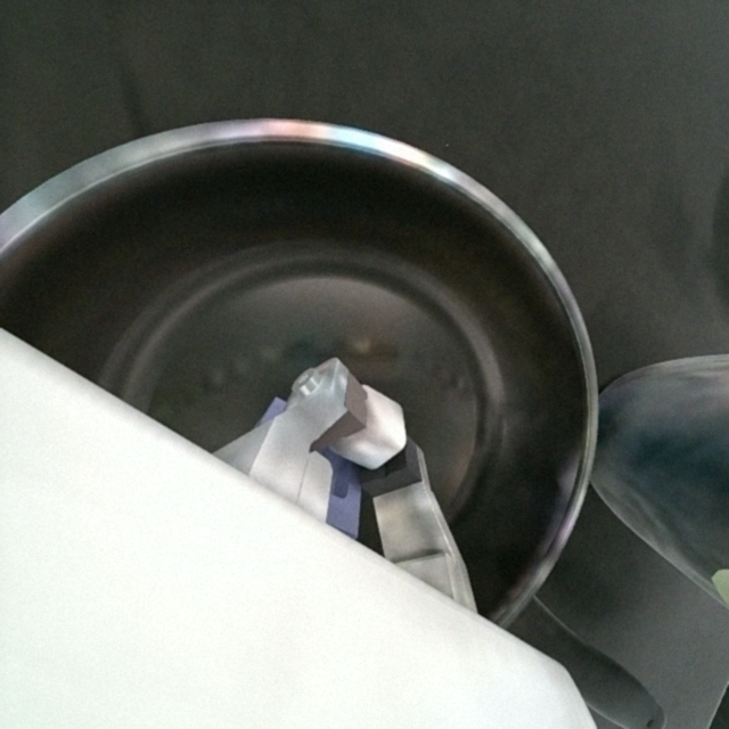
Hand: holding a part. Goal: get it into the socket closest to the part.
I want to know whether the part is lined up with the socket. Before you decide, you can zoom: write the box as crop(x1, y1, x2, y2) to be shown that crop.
crop(250, 340, 420, 510)
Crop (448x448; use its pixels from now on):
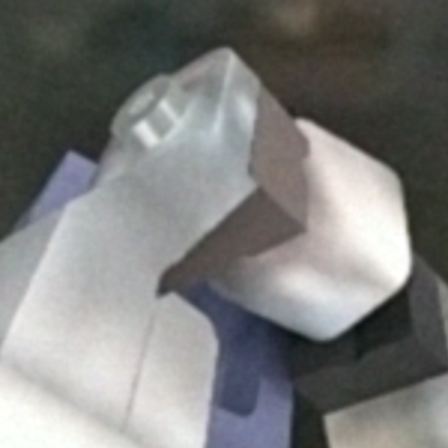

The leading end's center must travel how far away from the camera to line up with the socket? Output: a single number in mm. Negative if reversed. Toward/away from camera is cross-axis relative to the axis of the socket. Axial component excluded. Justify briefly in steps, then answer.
Leading end at (267, 265), socket at (205, 328)
Gap along the axis ≈ 13.4 mm
Pushed straight in, it lands at (213, 317)
Its miss has a component of 12.6 px farther from the camera
Scale that way ≈ 5.75 px/mm
Offset = 12.6 / 5.75 = 2.2 mm
Answer: -2.2

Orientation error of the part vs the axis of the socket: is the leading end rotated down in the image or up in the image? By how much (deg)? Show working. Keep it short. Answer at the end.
Leading end at (267, 265)
10 mm back along its center line: (312, 224)
If it were straight, that would be at (313, 222)
The difference has a component of 1.2 px down in the image
At about 8.31 px/mm, that's 1.2 / 8.31 = 0.1 mm
Its tail end leans asin(0.1 / 10) = 1° that way, so its leading end points up in the image
Answer: 1° up

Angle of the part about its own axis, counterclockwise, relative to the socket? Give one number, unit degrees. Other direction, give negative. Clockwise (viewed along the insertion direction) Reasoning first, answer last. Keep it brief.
Across its leading end, its midline runs from (208, 237) to (321, 292)
Matched to the socket, that would run from (209, 234) to (321, 295)
So it's rolled about 3° counterclockwise
Answer: +3

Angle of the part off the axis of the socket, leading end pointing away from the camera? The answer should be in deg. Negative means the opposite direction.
+2
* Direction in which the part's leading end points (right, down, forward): [-0.58, 0.66, 0.48]
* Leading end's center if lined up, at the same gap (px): (260, 276)
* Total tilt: 2°
